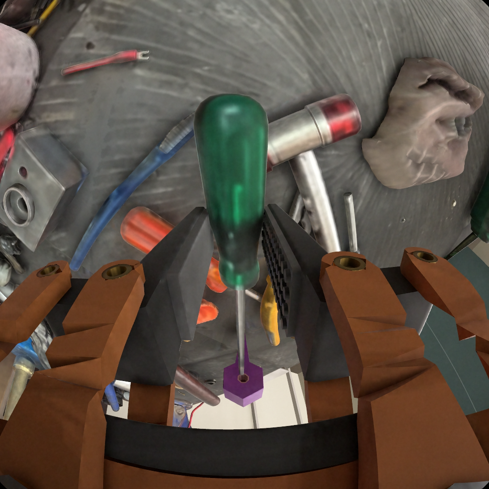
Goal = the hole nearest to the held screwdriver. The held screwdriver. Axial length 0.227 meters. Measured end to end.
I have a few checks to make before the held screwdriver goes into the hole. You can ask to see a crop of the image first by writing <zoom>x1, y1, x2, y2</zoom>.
<zoom>180, 320, 280, 420</zoom>
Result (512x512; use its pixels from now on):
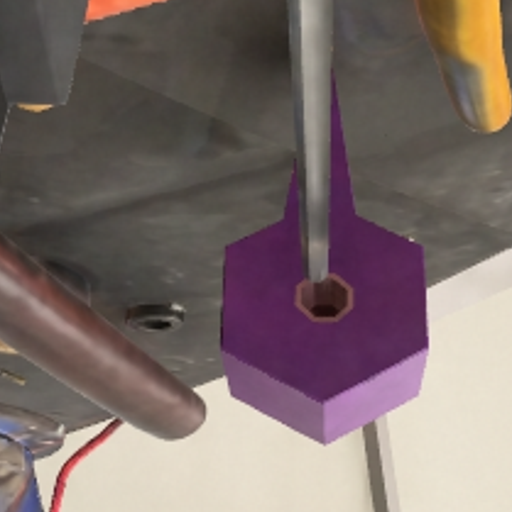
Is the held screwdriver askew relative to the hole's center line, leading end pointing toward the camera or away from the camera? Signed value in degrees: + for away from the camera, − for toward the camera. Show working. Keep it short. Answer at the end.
If it were straight, the held screwdriver would be seen about 23° from end-on
It's seen about 22° from end-on
Its back end leans 23 - 22 = 1° toward the camera, so its leading end points away from the camera
Answer: +1
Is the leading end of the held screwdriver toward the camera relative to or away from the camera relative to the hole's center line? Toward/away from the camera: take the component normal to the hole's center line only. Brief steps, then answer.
Leading end at (315,272), hole at (324,297)
Gap along the axis ≈ 9.5 mm
Pushed straight in, it lands at (316,290)
Its miss has a component of 6.9 px away from the camera
Scale that way ≈ 4.4 px/mm
Offset = 6.9 / 4.4 = 1.6 mm
Answer: Away
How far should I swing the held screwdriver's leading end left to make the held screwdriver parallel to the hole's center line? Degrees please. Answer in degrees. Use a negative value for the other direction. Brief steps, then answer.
Leading end at (315,272)
50 mm back along its center line: (306,158)
If it were straight, that would be at (313,152)
The difference has a component of 6.5 px left
At about 6.28 px/mm, that's 6.5 / 6.28 = 1.0 mm
Its back end leans asin(1.0 / 50) = 1° that way, so its leading end points right
Answer: +1
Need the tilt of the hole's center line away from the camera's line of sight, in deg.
22°
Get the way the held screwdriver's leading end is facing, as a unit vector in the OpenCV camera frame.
[0.02, 0.80, 0.59]
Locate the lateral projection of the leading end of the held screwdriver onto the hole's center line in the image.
(324,279)
